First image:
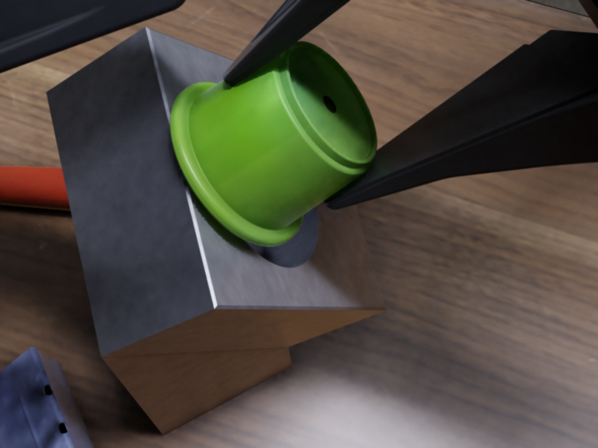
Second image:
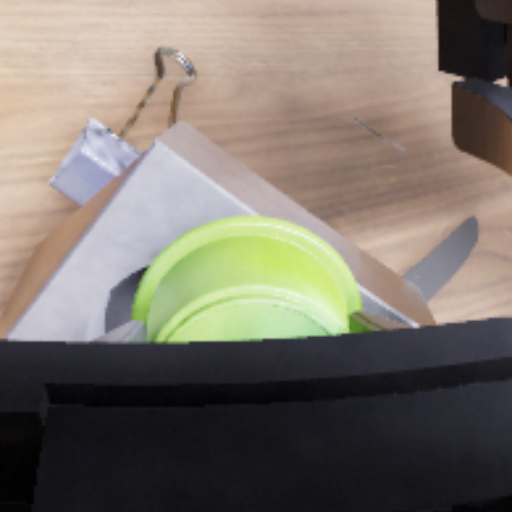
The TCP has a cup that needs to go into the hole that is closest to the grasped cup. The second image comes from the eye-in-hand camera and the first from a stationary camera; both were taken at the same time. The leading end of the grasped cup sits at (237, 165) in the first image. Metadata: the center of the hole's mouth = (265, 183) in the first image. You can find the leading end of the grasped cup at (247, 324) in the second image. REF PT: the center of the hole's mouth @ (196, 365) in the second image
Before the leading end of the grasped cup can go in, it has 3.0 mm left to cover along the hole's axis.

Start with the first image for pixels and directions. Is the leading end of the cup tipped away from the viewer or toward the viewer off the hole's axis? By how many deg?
away, 1°

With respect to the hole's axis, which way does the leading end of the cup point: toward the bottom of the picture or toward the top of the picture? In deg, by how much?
down, 5°

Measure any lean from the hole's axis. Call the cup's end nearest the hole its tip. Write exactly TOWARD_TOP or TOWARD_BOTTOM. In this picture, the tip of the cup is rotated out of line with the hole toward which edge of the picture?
TOWARD_BOTTOM

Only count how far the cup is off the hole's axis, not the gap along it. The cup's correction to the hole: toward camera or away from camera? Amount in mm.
Away from camera, 14.2 mm.
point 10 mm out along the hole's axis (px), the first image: (292, 170)
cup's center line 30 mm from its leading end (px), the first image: (318, 111)
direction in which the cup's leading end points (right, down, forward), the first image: [-0.74, 0.43, 0.51]
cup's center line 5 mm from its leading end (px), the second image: (248, 332)
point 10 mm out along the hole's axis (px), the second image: (191, 382)
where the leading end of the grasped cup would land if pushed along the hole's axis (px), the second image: (248, 319)
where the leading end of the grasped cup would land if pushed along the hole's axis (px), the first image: (229, 169)
